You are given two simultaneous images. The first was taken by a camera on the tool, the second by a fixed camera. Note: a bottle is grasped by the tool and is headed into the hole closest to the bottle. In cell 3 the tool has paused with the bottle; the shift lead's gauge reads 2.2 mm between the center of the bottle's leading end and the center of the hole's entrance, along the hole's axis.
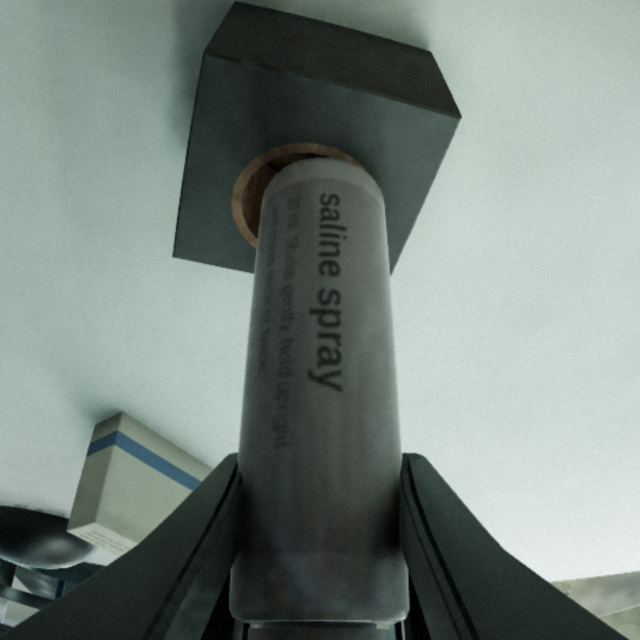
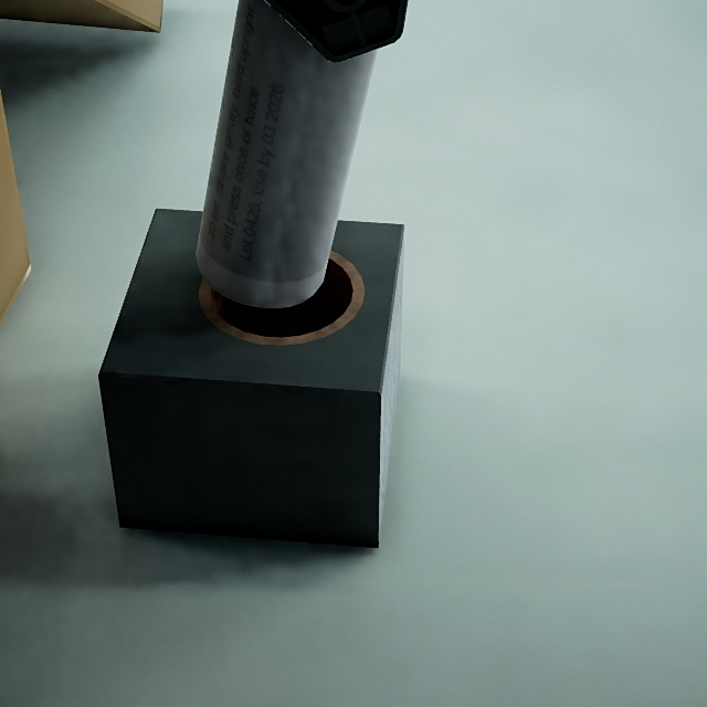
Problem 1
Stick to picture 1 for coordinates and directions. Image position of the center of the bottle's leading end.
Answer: [323, 198]
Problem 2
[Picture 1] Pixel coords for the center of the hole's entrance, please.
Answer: [304, 208]
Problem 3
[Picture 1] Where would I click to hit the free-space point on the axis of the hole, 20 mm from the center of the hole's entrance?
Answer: [301, 262]
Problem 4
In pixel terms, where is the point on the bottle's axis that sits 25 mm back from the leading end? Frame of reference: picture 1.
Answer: [321, 286]
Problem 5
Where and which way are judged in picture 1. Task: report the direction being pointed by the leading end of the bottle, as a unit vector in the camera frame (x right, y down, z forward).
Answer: [0.00, -0.80, 0.60]
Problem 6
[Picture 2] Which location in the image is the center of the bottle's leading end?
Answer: [259, 272]
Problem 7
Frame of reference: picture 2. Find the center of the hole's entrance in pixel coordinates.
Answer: [281, 291]
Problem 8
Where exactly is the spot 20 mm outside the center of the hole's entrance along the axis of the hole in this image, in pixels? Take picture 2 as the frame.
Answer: [279, 213]
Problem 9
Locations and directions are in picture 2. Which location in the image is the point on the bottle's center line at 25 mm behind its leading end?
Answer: [278, 174]
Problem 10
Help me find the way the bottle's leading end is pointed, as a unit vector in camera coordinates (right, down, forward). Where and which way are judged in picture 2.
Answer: [-0.20, 0.76, 0.62]
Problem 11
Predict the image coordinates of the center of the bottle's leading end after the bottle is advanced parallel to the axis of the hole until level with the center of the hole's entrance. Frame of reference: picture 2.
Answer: [259, 280]
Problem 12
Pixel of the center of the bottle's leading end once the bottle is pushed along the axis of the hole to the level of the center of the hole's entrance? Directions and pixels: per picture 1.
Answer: [323, 193]
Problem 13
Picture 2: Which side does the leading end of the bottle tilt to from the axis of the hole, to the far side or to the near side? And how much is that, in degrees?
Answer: Near side, 0.9°
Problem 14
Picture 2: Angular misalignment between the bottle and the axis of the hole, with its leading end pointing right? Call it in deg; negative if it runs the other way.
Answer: -11.3
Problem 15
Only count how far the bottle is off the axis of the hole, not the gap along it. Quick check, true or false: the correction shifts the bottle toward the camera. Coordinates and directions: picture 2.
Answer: True
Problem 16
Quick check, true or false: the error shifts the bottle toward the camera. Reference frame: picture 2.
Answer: False
